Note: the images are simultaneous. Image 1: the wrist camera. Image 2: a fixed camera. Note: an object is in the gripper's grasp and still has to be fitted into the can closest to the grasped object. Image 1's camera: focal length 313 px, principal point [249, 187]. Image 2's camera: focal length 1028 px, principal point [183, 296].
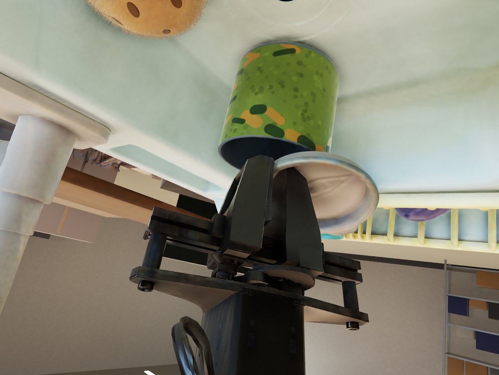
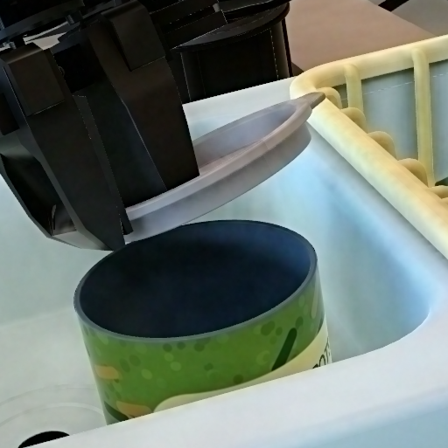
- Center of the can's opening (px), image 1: [271, 162]
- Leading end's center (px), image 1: [313, 188]
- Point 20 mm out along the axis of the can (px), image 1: [265, 195]
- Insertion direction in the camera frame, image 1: [0.19, -0.94, 0.28]
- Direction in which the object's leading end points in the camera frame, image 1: [0.15, -0.79, 0.60]
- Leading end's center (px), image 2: [212, 187]
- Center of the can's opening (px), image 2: [193, 274]
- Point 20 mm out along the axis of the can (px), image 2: [179, 203]
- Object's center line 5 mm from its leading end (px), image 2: [204, 170]
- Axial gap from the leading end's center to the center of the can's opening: 13 mm
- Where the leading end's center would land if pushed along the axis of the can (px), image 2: [220, 228]
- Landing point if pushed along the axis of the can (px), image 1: [316, 167]

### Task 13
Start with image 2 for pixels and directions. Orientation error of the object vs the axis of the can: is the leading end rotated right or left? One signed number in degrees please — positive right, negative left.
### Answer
16

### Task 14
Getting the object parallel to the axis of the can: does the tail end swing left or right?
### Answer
Right

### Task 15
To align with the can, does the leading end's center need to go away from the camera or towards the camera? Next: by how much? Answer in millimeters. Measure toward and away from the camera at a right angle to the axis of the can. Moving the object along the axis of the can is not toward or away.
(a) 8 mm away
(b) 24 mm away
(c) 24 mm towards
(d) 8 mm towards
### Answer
c

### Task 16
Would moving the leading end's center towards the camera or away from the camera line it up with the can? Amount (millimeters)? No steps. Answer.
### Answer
Towards, 24 mm

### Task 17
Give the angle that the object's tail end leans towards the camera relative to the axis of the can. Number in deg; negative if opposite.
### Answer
-12

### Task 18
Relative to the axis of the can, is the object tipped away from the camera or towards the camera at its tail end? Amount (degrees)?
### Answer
Away, 12 degrees

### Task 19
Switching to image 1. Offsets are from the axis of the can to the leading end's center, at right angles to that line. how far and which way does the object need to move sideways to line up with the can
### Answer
26 mm left
